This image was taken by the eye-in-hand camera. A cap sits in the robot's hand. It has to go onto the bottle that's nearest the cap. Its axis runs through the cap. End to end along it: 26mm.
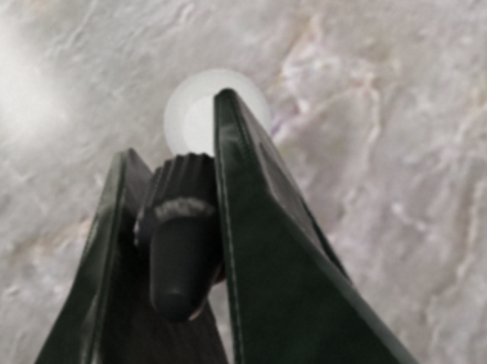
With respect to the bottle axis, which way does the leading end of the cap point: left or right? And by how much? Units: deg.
5.1° right
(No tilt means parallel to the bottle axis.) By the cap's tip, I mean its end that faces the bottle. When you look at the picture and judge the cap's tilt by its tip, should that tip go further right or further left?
The tip should go further left.
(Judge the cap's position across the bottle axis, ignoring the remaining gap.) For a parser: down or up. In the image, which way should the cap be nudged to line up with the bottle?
up
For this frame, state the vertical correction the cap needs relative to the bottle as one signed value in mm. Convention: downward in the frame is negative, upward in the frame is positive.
+7.8 mm
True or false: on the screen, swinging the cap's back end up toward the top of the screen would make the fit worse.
False
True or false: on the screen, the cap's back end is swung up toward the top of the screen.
False
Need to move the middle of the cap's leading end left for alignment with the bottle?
no
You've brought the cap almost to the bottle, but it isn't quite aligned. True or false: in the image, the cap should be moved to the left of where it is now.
False
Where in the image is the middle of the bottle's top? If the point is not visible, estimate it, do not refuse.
(216, 128)
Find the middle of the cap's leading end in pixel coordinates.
(198, 199)
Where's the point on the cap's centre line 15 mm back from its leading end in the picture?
(185, 259)
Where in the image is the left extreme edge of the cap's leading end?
(146, 195)
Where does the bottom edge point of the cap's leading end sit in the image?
(201, 245)
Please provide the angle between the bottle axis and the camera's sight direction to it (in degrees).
3.7
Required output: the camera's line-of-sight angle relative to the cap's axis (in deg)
31.8
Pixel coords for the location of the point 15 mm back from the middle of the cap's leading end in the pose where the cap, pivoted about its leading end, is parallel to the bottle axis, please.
(195, 213)
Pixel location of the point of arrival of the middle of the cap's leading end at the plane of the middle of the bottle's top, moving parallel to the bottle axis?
(205, 174)
